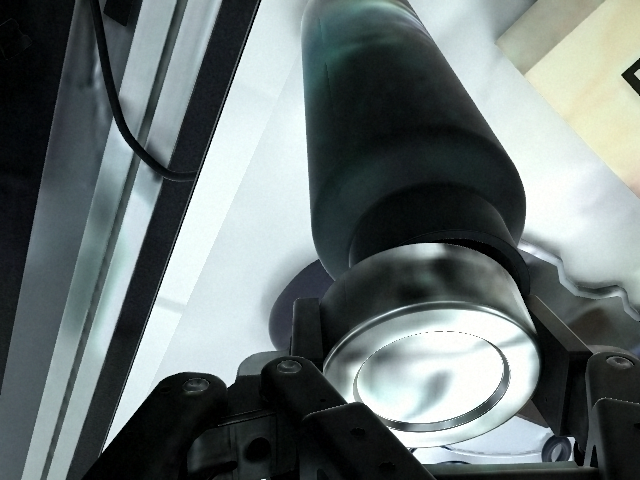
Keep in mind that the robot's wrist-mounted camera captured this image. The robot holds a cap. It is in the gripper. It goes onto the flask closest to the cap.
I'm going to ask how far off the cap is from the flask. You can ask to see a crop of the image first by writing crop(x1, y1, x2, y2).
crop(200, 90, 590, 480)
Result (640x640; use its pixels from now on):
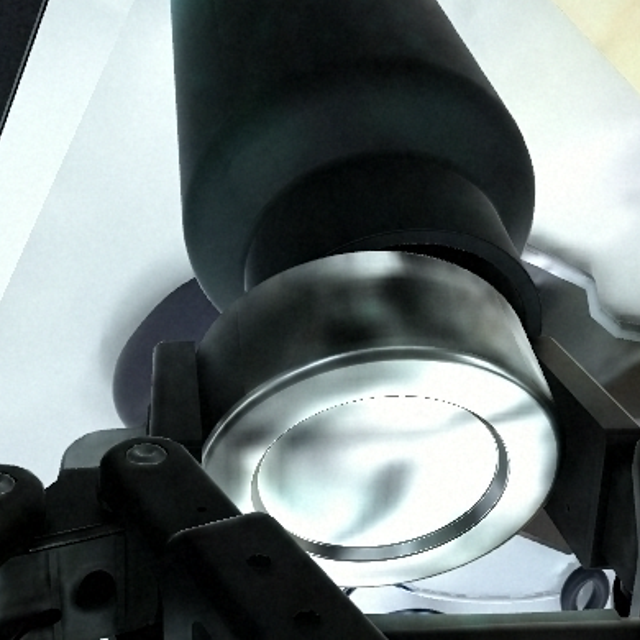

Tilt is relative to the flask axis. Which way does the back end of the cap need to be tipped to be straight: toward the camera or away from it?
The back end needs to be tipped toward the camera.

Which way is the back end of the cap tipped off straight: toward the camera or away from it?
The back end is tipped away from the camera.

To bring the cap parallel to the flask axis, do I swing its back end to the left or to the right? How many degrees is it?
1° right

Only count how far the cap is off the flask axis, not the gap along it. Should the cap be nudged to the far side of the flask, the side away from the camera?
No

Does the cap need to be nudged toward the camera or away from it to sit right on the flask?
Toward it
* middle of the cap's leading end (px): [356, 380]
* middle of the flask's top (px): [398, 347]
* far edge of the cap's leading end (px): [387, 481]
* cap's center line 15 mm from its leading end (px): [371, 449]
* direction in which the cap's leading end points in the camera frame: [-0.03, -0.61, 0.79]
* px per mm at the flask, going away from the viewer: 4.3
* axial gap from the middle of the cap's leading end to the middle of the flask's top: 3 mm
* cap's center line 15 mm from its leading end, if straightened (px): [373, 447]
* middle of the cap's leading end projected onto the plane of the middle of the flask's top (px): [353, 368]
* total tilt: 2°
